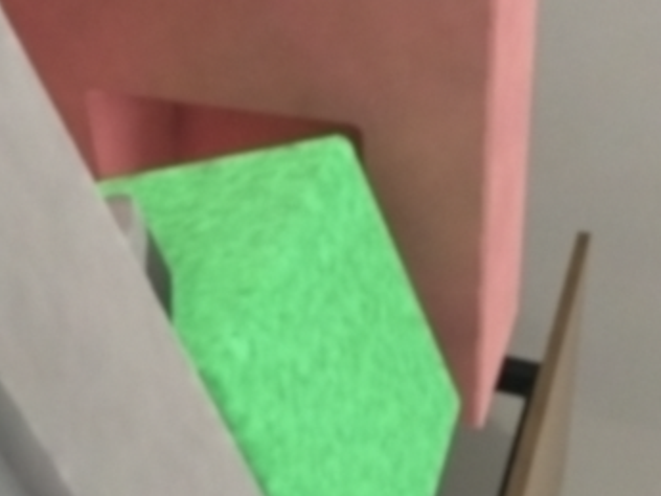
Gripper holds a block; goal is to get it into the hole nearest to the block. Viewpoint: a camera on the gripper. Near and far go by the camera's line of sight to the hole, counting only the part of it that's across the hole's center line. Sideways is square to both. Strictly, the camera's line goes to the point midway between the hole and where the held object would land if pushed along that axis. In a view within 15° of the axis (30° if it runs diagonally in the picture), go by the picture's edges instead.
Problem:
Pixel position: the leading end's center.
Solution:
x=262, y=290

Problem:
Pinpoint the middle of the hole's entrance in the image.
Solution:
x=229, y=228

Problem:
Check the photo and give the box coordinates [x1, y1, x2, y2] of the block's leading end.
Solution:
[71, 130, 463, 411]

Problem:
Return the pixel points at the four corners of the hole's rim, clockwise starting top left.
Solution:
x=83, y=88, x=362, y=124, x=371, y=364, x=126, y=308

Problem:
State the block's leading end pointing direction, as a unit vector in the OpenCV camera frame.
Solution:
[0.40, -0.52, 0.75]

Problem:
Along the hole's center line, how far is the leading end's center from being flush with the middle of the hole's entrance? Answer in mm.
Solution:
20.3 mm

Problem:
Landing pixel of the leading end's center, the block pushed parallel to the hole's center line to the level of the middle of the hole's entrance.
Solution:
x=301, y=225

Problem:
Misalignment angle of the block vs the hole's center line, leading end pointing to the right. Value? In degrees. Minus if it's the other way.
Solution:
-2

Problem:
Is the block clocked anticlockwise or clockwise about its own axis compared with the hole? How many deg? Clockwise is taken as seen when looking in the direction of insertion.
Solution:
19° anticlockwise

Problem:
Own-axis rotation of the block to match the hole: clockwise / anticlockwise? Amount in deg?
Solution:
19° clockwise

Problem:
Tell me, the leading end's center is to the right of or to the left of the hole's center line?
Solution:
Right

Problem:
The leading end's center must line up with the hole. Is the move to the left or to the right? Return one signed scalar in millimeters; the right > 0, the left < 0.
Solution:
-11.6

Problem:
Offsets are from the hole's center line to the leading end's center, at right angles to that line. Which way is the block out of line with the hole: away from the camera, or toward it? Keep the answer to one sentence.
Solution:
It is out of line toward the camera.

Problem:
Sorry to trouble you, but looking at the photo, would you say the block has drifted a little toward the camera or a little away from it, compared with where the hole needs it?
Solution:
toward
